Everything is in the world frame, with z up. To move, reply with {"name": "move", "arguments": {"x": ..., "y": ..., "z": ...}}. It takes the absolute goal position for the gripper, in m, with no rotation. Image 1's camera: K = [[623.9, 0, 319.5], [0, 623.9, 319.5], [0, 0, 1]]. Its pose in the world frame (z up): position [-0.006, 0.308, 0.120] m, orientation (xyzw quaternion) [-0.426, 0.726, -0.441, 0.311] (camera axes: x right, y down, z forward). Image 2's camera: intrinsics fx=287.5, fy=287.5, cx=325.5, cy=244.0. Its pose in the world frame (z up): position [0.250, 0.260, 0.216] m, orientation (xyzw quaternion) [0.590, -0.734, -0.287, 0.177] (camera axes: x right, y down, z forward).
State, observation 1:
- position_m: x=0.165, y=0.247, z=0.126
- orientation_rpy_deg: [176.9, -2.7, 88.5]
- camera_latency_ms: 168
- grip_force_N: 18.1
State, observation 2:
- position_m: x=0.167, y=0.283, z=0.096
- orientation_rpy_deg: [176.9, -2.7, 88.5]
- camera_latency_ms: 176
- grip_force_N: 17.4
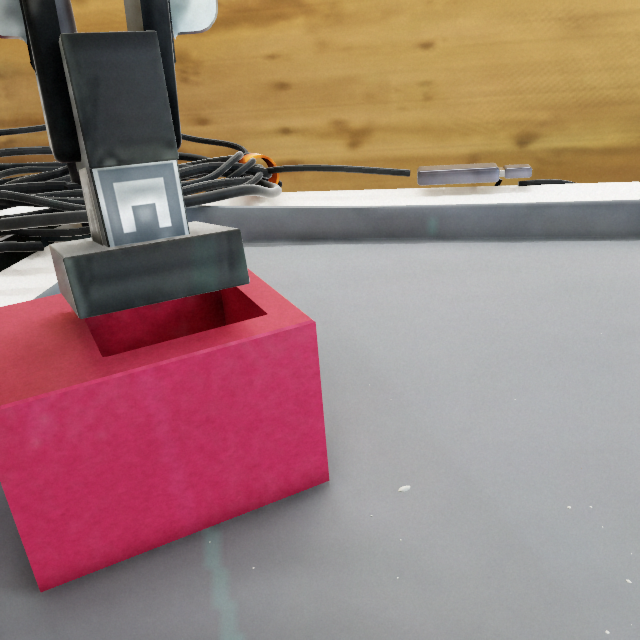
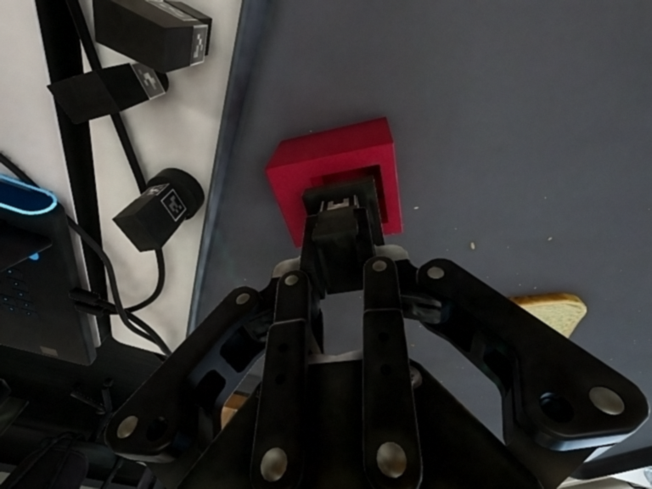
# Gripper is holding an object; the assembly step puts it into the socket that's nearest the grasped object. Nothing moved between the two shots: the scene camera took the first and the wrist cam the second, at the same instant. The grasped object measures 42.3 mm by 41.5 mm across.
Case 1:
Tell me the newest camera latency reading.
176 ms

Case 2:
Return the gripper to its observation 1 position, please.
{"name": "move", "arguments": {"x": 0.165, "y": 0.247, "z": 0.126}}

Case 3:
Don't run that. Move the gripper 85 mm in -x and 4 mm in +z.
{"name": "move", "arguments": {"x": 0.082, "y": 0.283, "z": 0.100}}

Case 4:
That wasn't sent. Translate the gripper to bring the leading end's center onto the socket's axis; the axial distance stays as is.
{"name": "move", "arguments": {"x": 0.170, "y": 0.279, "z": 0.096}}
